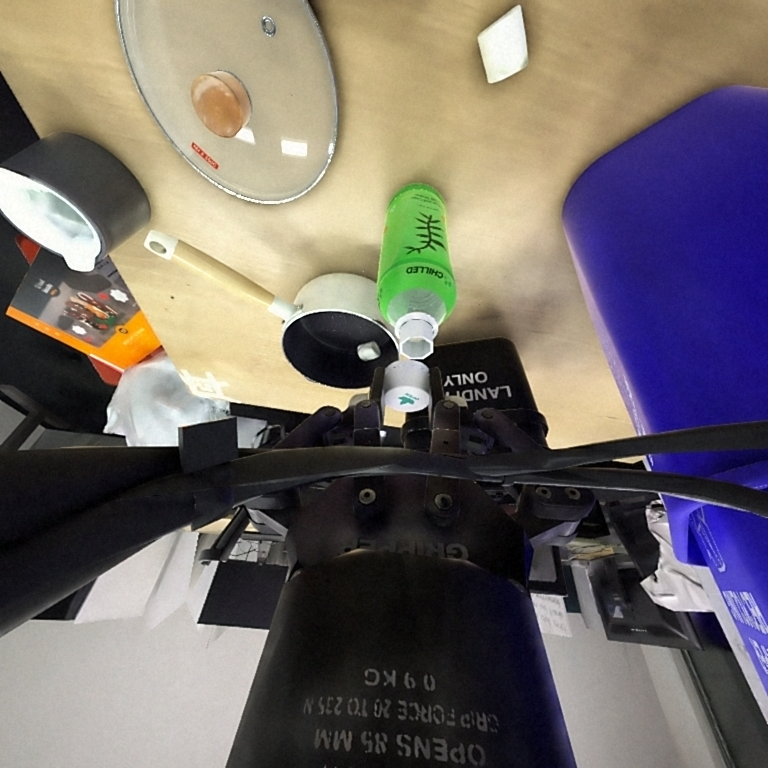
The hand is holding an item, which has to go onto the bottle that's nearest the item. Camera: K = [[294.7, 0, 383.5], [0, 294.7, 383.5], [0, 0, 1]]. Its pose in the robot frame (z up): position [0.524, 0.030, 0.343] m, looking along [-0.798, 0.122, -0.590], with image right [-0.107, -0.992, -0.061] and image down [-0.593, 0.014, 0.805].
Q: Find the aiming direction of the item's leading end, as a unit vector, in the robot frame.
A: [0.01, 0.01, -1.00]
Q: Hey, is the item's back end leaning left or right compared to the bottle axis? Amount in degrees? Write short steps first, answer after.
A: Leading end at [407, 374]
20 mm back along its center line: [406, 399]
If it were straight, that would be at [406, 399]
The difference has a component of 0.2 px right
At about 1.62 px/mm, that's 0.2 / 1.62 = 0.1 mm
Its back end leans asin(0.1 / 20) = 0° that way
Final answer: 0 degrees
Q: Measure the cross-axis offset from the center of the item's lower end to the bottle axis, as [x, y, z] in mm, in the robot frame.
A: [-1.9, -6.0, 0.0]
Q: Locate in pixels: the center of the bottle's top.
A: [416, 348]
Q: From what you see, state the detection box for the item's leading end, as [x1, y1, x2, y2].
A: [384, 359, 429, 387]
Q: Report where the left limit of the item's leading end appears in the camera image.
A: [384, 374]
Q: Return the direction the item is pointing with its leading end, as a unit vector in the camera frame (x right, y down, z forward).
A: [0.05, -0.81, 0.58]
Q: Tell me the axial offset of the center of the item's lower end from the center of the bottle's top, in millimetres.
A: 24.7
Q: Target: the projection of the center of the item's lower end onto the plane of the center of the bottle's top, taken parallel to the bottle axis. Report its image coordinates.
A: [407, 346]
